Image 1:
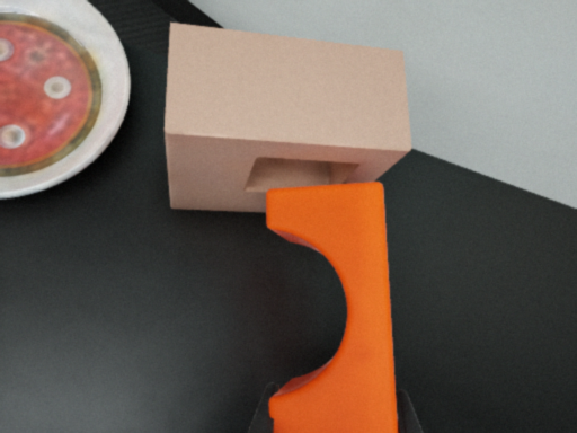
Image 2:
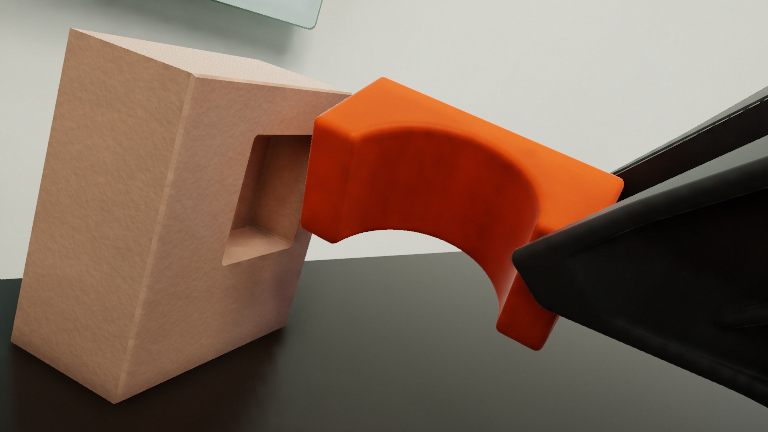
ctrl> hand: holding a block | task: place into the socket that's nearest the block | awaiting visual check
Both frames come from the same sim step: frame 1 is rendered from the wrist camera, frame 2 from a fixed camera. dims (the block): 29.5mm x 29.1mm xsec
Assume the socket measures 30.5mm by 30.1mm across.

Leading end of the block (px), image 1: (328, 196)
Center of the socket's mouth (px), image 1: (297, 178)
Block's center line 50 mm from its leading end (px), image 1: (335, 387)
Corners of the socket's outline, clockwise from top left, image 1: (256, 156), (361, 163), (329, 195), (242, 191)
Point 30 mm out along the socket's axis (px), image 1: (299, 275)
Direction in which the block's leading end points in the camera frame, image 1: [-0.02, -0.98, 0.18]
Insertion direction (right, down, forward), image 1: [-0.02, -0.97, 0.26]
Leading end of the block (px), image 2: (339, 149)
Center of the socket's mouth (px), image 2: (275, 196)
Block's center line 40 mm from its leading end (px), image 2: (495, 224)
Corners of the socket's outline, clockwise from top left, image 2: (255, 134), (323, 134), (291, 247), (220, 266)
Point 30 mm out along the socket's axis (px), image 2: (386, 244)
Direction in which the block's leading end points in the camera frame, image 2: [-0.85, -0.43, 0.30]
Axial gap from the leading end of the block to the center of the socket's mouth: 10 mm
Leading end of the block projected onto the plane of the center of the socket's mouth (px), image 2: (302, 135)
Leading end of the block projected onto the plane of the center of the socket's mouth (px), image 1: (327, 161)
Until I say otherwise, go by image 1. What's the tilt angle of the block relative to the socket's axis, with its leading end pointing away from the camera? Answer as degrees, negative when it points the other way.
-5
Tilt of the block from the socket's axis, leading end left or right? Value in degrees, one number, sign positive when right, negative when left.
0
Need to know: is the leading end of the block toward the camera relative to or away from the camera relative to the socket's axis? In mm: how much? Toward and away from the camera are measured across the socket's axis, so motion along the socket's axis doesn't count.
Toward, 13 mm
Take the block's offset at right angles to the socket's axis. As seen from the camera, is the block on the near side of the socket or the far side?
near
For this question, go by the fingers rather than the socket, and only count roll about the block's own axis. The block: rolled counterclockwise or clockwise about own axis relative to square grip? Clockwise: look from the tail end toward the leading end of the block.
Counterclockwise
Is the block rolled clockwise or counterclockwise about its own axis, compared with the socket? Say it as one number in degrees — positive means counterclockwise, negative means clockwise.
23
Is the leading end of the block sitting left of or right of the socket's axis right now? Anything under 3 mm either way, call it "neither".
Right
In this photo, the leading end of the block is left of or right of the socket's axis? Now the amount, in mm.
Right, 9 mm
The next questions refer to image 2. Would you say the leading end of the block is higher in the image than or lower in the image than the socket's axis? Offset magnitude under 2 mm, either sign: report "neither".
Higher
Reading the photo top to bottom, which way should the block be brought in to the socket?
Toward the bottom
